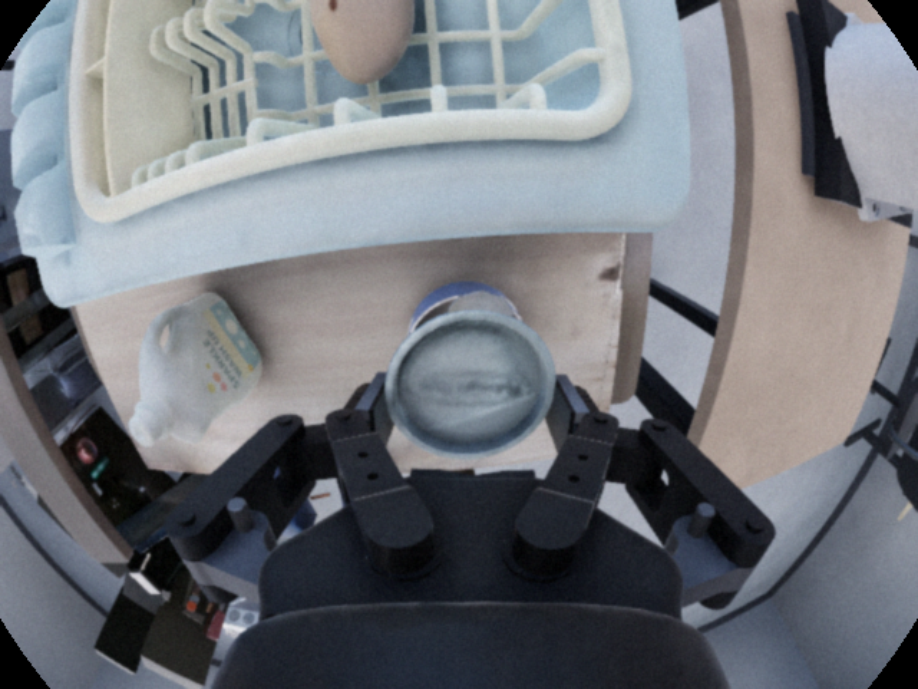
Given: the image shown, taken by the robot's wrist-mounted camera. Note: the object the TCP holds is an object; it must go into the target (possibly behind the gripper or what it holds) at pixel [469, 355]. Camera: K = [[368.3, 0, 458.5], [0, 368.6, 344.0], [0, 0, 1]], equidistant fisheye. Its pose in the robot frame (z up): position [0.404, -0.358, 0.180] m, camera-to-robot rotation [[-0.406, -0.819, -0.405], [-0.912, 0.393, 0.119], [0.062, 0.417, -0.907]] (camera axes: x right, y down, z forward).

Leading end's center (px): (469, 383)
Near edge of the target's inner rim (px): (458, 297)
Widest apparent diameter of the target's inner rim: 122 px
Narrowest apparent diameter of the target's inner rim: 108 px
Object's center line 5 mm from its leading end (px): (471, 389)
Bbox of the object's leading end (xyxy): [398, 315, 539, 439]
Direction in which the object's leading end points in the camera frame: [-0.08, -0.40, 0.91]
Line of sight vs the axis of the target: 27°
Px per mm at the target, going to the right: 2.1
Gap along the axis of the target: 34.3 mm
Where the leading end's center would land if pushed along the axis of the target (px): (463, 346)

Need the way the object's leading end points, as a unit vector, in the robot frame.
[-0.01, 0.02, -1.00]

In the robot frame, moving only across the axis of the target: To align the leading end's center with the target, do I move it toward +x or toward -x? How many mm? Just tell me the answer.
-x, 5.7 mm

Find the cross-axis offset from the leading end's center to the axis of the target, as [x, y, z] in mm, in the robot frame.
[-5.7, -0.5, 0.0]

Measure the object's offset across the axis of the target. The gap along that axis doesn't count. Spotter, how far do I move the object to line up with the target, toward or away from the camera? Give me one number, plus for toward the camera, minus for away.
-5.4 mm

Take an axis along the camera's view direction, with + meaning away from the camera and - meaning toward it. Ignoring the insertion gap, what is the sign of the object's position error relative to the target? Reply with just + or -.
-
